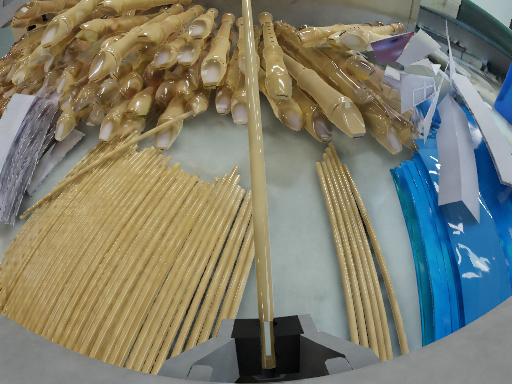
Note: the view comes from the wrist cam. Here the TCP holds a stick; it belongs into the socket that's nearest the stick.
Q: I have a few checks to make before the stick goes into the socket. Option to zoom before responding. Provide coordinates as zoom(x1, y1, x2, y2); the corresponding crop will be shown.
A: zoom(210, 284, 310, 384)
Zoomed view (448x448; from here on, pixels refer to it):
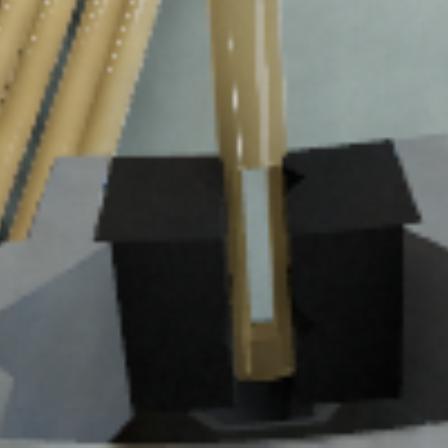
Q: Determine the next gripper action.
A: Tilt the stick's tail end 5° right and 4° closer to the camera, pivoting on its leading end. Then push it straight in.
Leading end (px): (265, 371)
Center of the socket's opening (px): (260, 393)
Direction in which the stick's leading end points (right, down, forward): [0.06, 0.97, -0.23]
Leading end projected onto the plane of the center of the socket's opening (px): (263, 404)
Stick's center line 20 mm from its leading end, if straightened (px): (273, 184)
